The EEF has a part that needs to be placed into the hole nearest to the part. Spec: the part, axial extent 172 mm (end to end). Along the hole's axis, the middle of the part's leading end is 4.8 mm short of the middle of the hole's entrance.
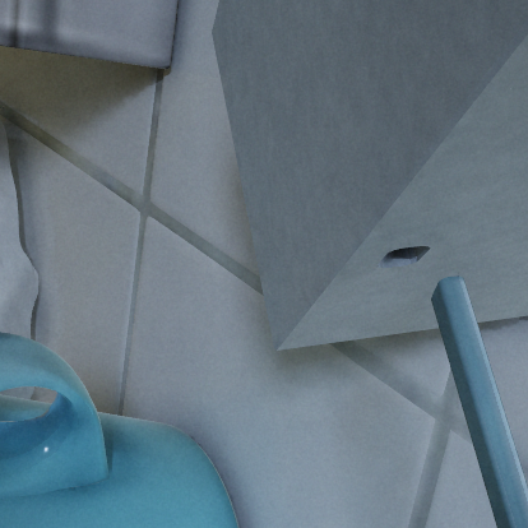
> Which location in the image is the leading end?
x=447, y=289
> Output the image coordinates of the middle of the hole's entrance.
x=402, y=257
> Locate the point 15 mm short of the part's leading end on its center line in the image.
x=490, y=433
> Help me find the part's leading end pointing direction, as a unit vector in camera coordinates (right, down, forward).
[-0.24, -0.89, 0.38]
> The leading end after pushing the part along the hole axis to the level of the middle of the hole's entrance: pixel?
x=436, y=240
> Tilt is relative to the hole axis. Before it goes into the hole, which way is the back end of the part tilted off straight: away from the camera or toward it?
The back end is tilted 16.8° toward the camera.
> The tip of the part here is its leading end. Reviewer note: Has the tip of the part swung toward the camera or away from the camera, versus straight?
The tip has swung 16.8° away from the camera.
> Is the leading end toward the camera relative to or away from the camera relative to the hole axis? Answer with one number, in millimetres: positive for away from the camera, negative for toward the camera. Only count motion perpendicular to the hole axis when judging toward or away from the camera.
-3.2
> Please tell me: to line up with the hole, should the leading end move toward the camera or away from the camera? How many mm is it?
3.2 mm away
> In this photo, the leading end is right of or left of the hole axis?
right
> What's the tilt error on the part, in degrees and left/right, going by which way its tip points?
3.6° left
